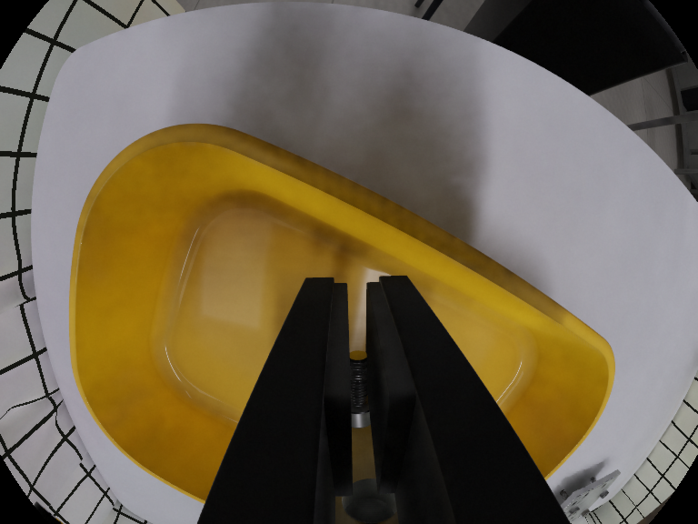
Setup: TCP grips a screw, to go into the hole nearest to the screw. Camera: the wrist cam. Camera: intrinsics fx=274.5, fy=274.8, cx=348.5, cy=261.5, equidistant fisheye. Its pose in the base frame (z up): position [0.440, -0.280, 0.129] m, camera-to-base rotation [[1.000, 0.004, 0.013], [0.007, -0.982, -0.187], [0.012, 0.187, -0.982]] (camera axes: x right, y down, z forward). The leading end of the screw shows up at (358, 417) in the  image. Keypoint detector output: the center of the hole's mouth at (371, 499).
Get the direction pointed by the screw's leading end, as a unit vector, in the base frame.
[0.03, -1.00, 0.01]
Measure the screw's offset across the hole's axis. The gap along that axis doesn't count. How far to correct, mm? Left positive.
-5.1 mm
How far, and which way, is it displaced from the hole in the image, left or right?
5.1 mm left
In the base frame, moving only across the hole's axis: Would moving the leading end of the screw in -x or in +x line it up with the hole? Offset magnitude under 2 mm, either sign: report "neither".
+x
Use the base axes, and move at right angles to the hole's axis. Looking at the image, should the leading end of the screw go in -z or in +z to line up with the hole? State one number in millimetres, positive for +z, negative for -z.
17.4
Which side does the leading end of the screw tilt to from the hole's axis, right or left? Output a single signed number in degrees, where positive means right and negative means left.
1.5
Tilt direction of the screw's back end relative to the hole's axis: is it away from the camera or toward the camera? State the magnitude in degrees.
away, 0.2 degrees
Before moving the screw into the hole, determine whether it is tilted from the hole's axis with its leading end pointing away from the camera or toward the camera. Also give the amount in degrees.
toward, 0.2 degrees
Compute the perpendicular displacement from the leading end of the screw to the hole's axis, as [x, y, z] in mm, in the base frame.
[3.3, 0.0, 17.4]
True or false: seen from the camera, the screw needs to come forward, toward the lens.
True
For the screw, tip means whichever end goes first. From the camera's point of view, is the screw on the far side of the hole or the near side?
The far side
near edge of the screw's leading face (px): (356, 429)
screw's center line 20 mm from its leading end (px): (357, 357)
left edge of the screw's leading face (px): (340, 416)
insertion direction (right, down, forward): [-0.01, 0.98, 0.19]
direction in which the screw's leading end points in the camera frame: [0.02, 0.98, 0.18]
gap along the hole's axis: 17.5 mm
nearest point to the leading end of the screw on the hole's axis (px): (375, 465)
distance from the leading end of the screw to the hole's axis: 17.7 mm
